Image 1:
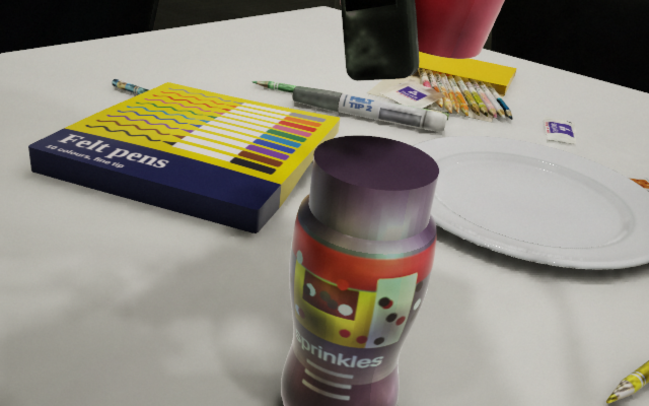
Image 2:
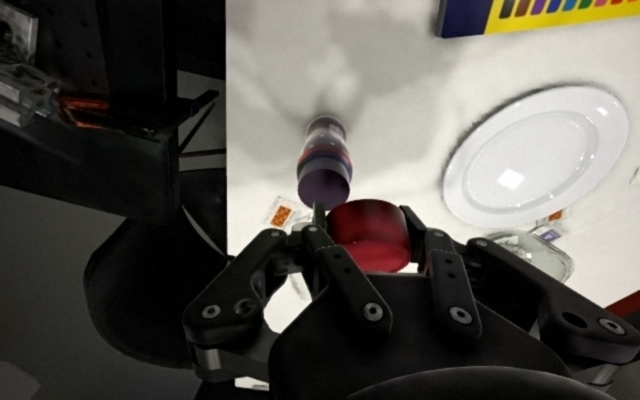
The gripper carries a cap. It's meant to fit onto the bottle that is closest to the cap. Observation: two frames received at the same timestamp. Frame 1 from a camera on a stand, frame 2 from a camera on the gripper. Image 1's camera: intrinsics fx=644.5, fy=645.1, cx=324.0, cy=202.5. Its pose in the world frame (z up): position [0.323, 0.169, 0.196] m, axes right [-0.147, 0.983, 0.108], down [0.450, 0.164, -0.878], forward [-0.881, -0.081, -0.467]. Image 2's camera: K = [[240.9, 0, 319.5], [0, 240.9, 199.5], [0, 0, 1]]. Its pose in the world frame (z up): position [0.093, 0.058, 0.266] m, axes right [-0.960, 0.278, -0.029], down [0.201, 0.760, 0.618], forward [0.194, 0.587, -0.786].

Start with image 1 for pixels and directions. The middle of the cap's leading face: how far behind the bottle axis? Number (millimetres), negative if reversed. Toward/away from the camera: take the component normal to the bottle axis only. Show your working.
Image 1: leading end at (410, 23), bottle at (376, 160)
Image 2: leading end at (363, 223), bottle at (323, 191)
Let g be the gap along the axis, d the offset away from image 1's camera, and s the offset to the right in image 1
s ≈ 3.7 mm
In image 1 it looks 47.0 mm out along the axis: 0.92 g + 0.4 d = 47.0
In image 2 it looks 26.5 mm across the axis (right is positive): 0.96 d + 0.29 s = 26.5
Solving: g = 39.6 mm, d = 26.5 mm
So: +26.5

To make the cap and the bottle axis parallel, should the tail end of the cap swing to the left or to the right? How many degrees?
left, 11°
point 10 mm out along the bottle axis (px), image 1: (381, 131)
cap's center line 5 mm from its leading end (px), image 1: (415, 9)
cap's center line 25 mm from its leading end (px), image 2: (366, 258)
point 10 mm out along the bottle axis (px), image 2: (323, 199)
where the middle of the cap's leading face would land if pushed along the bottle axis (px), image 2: (357, 188)
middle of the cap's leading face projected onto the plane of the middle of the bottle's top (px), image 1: (391, 133)

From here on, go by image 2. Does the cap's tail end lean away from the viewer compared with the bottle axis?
yes

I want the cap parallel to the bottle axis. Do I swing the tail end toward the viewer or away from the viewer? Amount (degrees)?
toward, 12°
